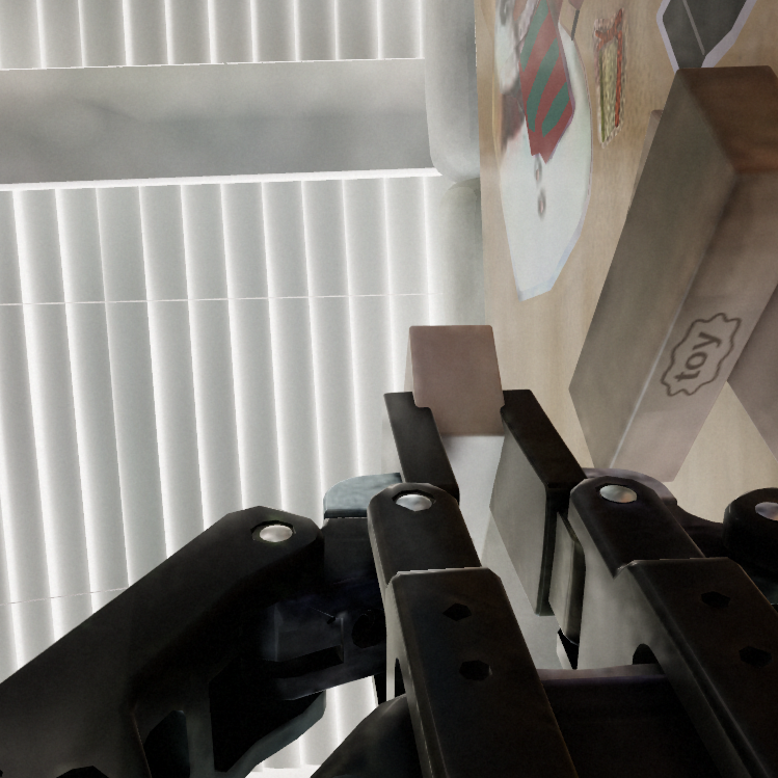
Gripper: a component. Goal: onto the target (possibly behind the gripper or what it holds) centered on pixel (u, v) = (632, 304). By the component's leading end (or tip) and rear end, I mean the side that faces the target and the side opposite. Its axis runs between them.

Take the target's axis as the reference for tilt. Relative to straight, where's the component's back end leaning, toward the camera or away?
It's leaning away from the camera.
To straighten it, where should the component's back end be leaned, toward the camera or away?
It should be leaned toward the camera.
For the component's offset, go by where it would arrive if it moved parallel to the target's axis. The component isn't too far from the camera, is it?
Yes, it is.
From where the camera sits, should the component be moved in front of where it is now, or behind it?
in front
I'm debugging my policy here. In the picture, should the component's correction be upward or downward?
Upward
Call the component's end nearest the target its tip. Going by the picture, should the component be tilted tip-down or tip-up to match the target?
tip-up
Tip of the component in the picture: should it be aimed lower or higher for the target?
higher
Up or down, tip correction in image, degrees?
Up 3°
